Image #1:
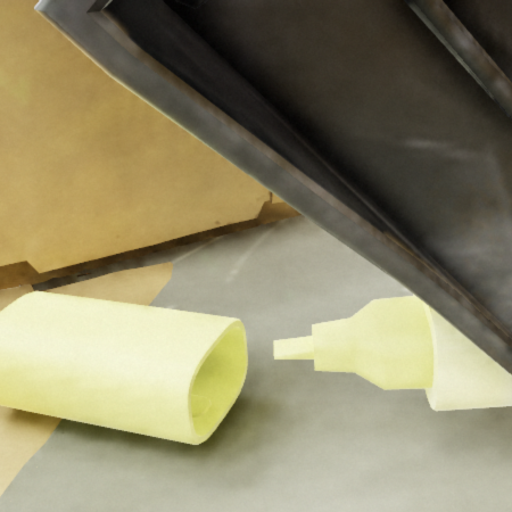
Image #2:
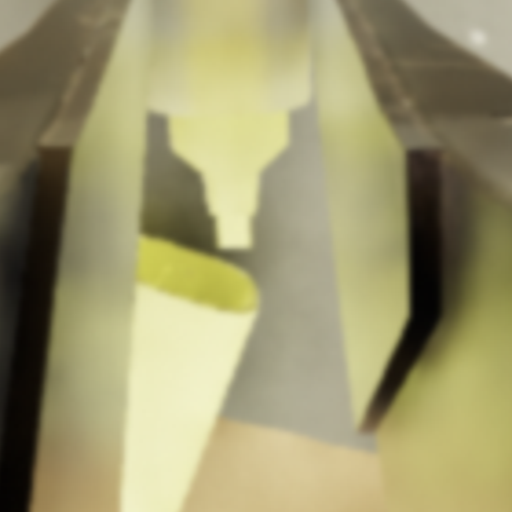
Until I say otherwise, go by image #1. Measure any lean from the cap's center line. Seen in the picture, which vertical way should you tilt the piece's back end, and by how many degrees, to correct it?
Down, 13°

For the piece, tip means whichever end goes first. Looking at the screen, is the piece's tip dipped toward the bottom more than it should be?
Yes

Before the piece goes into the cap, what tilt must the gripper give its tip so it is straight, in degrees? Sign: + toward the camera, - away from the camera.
-17°

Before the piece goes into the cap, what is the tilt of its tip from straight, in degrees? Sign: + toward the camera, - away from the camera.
+17°

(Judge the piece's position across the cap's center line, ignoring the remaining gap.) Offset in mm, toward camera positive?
9.1 mm

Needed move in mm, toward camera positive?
-9.1 mm

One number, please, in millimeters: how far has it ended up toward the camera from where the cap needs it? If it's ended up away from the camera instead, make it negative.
+9.1 mm

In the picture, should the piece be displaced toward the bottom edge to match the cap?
Yes

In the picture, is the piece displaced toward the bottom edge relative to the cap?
No

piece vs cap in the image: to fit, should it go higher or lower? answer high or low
low
